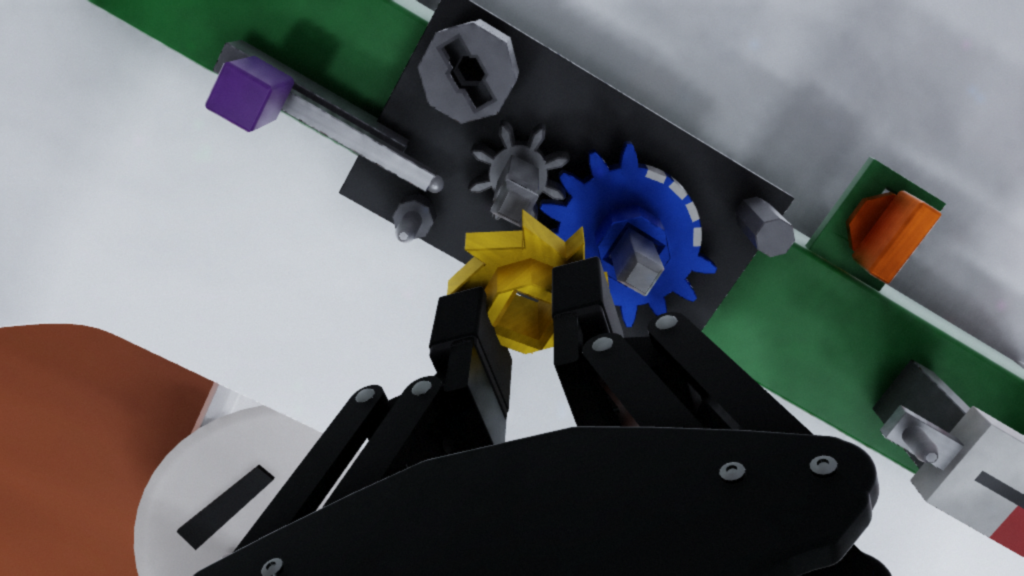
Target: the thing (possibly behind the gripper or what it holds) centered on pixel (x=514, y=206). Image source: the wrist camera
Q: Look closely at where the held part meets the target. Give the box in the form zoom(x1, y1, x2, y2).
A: zoom(410, 140, 650, 380)
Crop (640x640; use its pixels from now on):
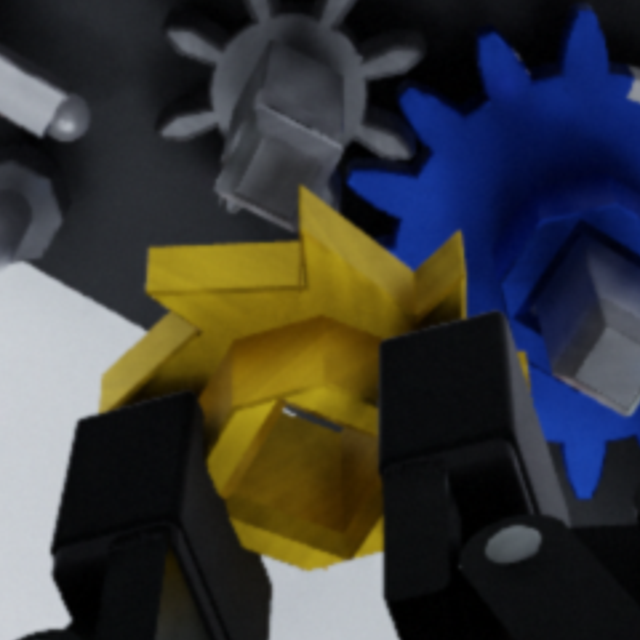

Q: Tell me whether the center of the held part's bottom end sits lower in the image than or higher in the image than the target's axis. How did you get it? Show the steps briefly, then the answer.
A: Leading end at (313, 361), target at (277, 178)
Gap along the axis ≈ 19.3 mm
Pushed straight on, it lands at (317, 290)
Its miss has a component of 111.6 px down in the image
Scale that way ≈ 11.9 px/mm
Offset = 111.6 / 11.9 = 9.4 mm
Final answer: lower

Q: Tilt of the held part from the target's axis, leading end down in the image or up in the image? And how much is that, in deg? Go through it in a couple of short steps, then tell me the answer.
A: Leading end at (313, 361)
10 mm back along its center line: (315, 445)
If it were straight, that would be at (310, 404)
The difference has a component of 44.3 px down in the image
At about 13.34 px/mm, that's 44.3 / 13.34 = 3.3 mm
Its back end leans asin(3.3 / 10) = 19° that way, so its leading end points up in the image
Final answer: up, 19°

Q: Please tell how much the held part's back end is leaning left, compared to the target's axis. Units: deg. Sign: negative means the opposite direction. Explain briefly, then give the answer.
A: Leading end at (313, 361)
10 mm back along its center line: (315, 445)
If it were straight, that would be at (310, 404)
The difference has a component of 4.3 px right
At about 14.11 px/mm, that's 4.3 / 14.11 = 0.3 mm
Its back end leans asin(0.3 / 10) = 2° that way, so its leading end points left
Final answer: -2

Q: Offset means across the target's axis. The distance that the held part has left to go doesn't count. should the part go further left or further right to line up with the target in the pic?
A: further left

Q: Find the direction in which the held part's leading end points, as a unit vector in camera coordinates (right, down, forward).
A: [0.00, -0.61, 0.79]

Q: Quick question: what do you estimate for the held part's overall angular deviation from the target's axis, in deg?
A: 19°
